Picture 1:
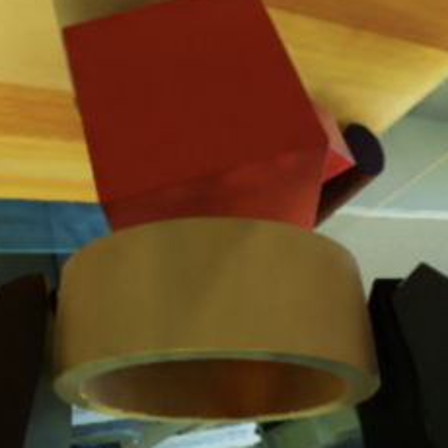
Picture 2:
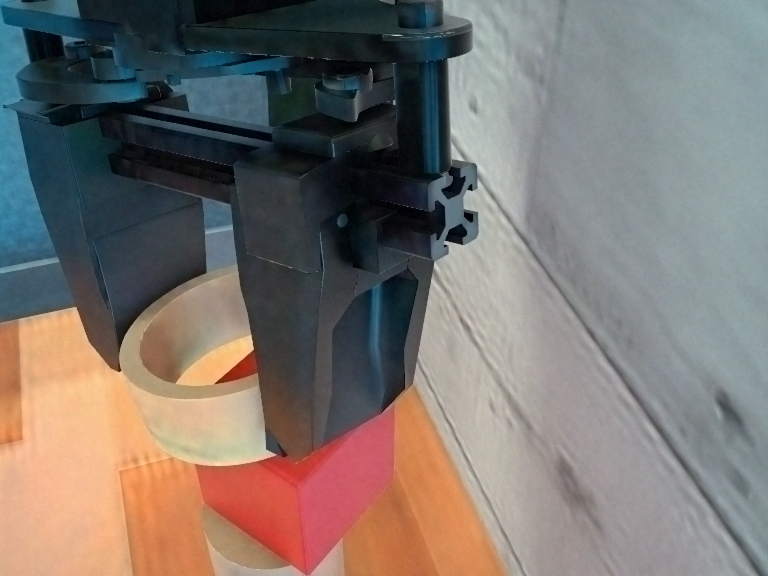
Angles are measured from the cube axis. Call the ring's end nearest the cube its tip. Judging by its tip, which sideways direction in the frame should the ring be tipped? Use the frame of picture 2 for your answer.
Left
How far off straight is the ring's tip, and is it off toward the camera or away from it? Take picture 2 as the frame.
11°, toward the camera
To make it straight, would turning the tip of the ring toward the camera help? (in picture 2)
No
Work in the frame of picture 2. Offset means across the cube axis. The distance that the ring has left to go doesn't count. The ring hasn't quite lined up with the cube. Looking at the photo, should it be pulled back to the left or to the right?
It should be pulled back to the right.
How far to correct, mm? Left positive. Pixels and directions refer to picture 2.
-6.3 mm
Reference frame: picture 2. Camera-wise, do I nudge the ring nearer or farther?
farther
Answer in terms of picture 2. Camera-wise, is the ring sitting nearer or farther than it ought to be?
nearer
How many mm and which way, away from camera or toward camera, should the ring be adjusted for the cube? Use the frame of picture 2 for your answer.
0.7 mm away from the camera.
